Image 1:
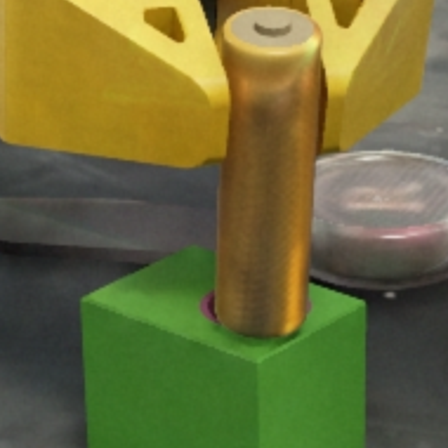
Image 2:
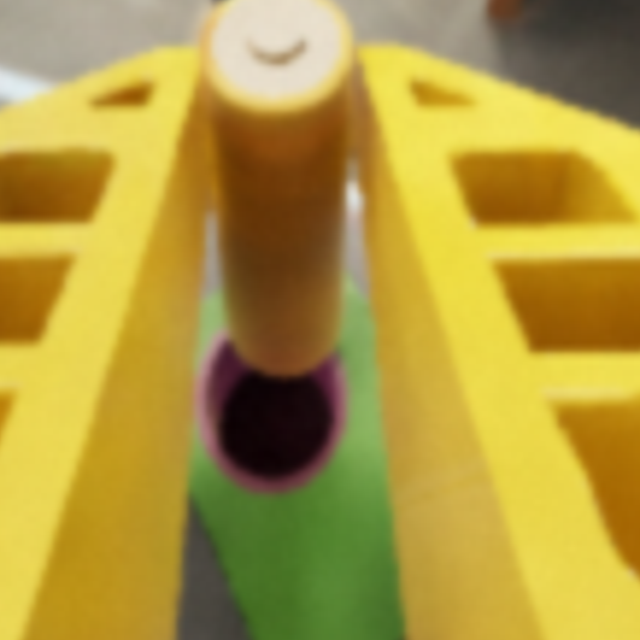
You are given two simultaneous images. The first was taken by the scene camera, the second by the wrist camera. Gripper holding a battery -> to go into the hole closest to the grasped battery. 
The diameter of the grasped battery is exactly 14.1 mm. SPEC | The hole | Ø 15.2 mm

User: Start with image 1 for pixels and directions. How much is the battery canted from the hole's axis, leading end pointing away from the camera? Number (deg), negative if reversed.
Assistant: +10
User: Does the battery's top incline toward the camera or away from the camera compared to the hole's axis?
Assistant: toward
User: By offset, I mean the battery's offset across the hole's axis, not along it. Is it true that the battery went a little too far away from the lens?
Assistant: No
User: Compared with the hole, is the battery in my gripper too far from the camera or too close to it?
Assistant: It's too close to the camera.
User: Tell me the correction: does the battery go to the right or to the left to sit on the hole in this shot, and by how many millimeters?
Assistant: To the left, 1 millimeter
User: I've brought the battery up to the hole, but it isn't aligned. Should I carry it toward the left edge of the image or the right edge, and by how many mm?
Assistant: The left edge, 1 mm
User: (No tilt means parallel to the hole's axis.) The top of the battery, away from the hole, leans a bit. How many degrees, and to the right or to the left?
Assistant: 2° to the right
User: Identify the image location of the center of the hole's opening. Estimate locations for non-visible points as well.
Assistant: (255, 305)
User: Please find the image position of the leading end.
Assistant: (261, 314)
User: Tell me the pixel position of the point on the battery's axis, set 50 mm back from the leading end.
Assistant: (272, 21)
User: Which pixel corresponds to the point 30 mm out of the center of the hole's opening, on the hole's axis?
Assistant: (253, 124)
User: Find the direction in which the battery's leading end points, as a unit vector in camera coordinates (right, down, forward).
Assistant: [-0.05, 0.80, 0.60]
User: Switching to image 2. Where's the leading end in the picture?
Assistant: (283, 312)
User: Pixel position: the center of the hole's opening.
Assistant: (271, 393)
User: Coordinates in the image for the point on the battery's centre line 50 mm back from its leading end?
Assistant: (275, 32)
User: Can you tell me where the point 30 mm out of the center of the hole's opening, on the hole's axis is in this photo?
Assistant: (260, 313)
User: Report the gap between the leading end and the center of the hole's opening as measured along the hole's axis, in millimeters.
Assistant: 2 mm
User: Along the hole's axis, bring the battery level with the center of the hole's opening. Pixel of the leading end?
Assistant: (284, 317)
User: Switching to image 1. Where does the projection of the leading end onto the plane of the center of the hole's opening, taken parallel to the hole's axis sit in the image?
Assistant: (261, 326)
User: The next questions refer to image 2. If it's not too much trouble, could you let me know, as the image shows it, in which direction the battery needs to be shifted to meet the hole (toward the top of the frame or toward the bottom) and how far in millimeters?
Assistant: Toward the bottom of the frame, 8 mm
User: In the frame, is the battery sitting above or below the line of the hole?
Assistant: Above
